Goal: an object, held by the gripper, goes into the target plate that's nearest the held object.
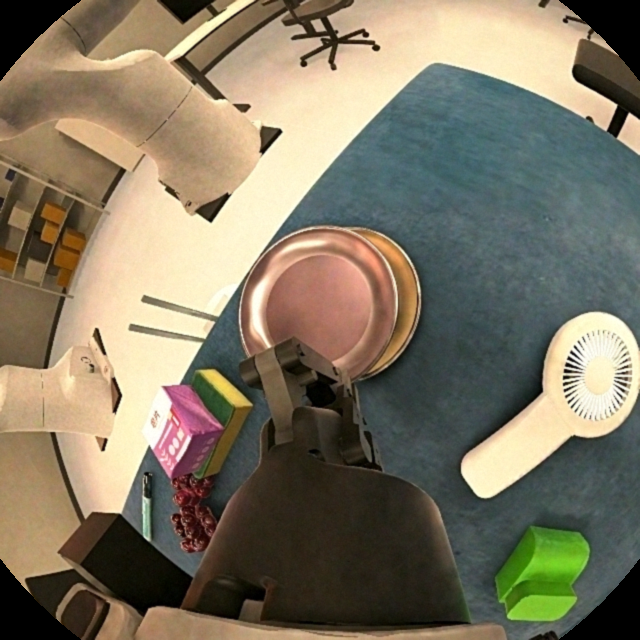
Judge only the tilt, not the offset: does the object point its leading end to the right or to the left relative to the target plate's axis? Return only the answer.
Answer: Left
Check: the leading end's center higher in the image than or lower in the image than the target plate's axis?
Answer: Lower
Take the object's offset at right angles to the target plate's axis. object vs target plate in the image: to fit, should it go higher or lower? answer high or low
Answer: high
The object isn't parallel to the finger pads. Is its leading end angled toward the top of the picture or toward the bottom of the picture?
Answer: Down
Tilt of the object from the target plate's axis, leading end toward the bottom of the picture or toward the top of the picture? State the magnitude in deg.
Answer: Up, 1°
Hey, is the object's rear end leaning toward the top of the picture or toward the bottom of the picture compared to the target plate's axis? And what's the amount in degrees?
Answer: Down, 1°
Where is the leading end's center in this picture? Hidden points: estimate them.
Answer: (315, 308)
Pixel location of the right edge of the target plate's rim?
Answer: (416, 291)
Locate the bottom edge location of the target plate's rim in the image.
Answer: (337, 380)
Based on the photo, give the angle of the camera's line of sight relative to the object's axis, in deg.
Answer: 25°
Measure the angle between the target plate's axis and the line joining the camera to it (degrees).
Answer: 25°
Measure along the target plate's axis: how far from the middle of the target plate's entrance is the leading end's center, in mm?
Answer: 8 mm
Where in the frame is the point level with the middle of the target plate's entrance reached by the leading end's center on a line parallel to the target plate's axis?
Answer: (319, 310)
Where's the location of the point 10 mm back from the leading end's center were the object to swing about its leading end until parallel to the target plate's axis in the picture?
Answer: (309, 305)
